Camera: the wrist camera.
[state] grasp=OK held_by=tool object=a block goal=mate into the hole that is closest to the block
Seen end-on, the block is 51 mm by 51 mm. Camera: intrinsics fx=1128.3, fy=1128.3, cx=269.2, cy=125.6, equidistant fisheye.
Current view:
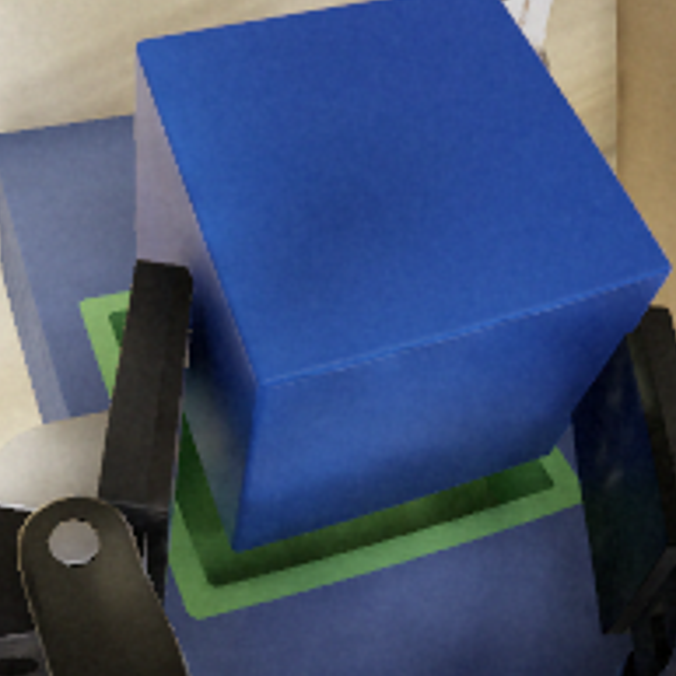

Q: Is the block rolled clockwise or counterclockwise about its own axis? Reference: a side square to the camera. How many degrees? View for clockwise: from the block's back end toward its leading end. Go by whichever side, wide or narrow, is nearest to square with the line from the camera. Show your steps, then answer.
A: Across its leading end, its midline runs from [179, 401] to [485, 320]
Square to the camera, that would run from [180, 316] to [497, 402]
So it's rolled about 34° counterclockwise
Answer: 34 degrees counterclockwise
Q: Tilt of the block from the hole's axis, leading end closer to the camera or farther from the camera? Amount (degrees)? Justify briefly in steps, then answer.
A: Leading end at [338, 360]
50 mm back along its center line: [395, 153]
If it were straight, that would be at [385, 91]
The difference has a component of 51.2 px closer to the camera
At about 4.62 px/mm, that's 51.2 / 4.62 = 11.1 mm
Its back end leans asin(11.1 / 50) = 13° that way, so its leading end points farther from the camera
Answer: 13 degrees farther
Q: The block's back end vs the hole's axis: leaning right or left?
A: right
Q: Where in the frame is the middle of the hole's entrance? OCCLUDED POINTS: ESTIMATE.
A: [322, 400]
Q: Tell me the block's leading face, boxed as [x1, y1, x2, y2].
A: [135, 199, 552, 556]
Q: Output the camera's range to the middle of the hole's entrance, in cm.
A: 18.2 cm
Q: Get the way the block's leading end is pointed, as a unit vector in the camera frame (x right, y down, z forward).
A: [-0.09, 0.66, 0.75]
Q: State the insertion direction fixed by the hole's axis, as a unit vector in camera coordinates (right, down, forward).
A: [-0.08, 0.81, 0.58]
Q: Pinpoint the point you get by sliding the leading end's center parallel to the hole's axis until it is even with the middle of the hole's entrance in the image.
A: [331, 402]
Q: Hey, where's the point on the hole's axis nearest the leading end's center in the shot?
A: [329, 358]
